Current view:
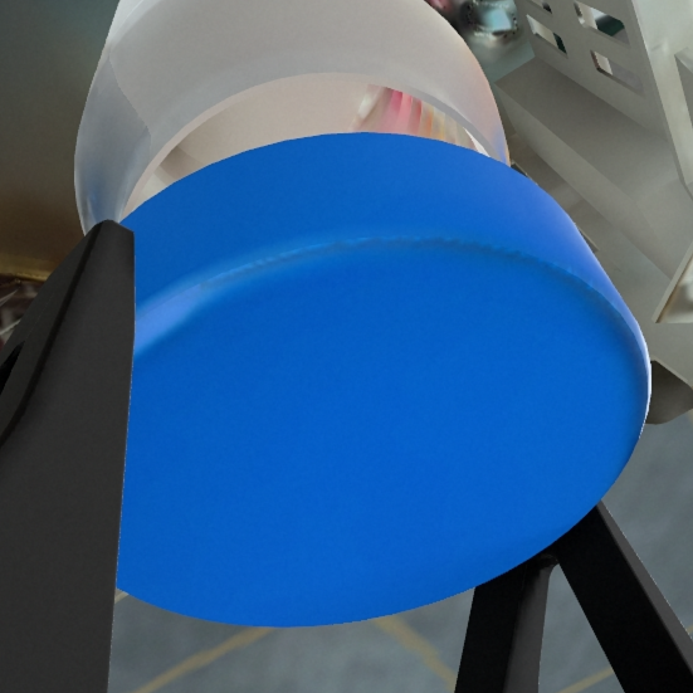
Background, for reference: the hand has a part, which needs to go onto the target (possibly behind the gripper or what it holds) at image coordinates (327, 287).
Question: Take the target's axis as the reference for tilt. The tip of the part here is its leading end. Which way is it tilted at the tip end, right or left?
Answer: right
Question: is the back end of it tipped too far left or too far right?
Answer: left
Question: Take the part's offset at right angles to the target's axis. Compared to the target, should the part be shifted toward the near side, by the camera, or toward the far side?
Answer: Toward the far side, 0.8 mm.
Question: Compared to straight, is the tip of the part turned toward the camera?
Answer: Yes
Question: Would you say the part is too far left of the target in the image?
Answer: Yes
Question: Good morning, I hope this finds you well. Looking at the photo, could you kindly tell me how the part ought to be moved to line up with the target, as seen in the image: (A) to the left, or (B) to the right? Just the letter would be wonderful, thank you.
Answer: B
